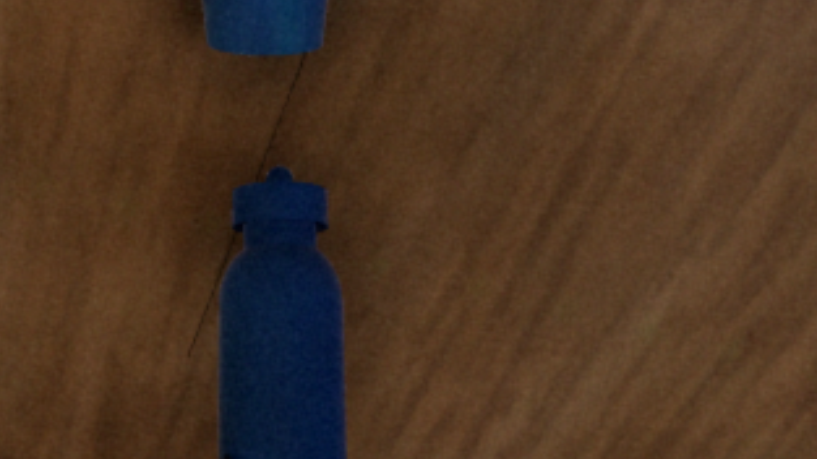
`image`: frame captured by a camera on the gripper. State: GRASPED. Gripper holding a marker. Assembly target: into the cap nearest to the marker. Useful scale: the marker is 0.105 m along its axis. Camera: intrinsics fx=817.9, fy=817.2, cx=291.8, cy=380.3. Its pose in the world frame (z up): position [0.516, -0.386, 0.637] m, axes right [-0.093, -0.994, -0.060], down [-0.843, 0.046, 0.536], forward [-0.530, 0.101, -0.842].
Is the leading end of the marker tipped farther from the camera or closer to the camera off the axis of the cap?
farther
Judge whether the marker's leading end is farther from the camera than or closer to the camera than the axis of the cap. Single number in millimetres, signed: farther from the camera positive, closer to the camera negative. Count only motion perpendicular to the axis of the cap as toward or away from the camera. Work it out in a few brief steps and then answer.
Leading end at (279, 166), cap at (265, 44)
Gap along the axis ≈ 14.1 mm
Pushed straight in, it lands at (279, 54)
Its miss has a component of 10.2 px closer to the camera
Scale that way ≈ 1.51 px/mm
Offset = 10.2 / 1.51 = 6.8 mm
Final answer: -6.8
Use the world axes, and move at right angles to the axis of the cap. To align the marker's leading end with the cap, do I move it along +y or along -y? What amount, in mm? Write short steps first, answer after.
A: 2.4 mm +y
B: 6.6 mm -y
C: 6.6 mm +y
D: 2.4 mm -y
Move right ≈ -1.9 mm, along [-0.10, -0.99, -0.08]
Move farther from the camera ≈ 6.7 mm, along [0.01, 0.08, -1.00]
y: -1.9 × -0.99 + 6.7 × 0.08 = 2.4 mm
Final answer: A
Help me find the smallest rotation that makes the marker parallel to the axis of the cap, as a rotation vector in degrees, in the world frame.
[-3, -32, -3]
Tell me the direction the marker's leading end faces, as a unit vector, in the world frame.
[0.85, -0.04, -0.53]
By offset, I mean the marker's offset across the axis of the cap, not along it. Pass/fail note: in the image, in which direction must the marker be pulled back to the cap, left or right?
Left
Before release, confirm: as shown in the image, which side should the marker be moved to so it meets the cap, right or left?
Left
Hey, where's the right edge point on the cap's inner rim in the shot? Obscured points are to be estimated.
(318, 44)
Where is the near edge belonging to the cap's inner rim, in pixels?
(264, 55)
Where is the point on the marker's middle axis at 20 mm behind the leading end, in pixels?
(281, 315)
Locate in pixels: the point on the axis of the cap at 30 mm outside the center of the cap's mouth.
(266, 255)
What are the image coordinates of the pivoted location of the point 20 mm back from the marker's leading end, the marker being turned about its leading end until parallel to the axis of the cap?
(279, 299)
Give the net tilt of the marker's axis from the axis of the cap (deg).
32
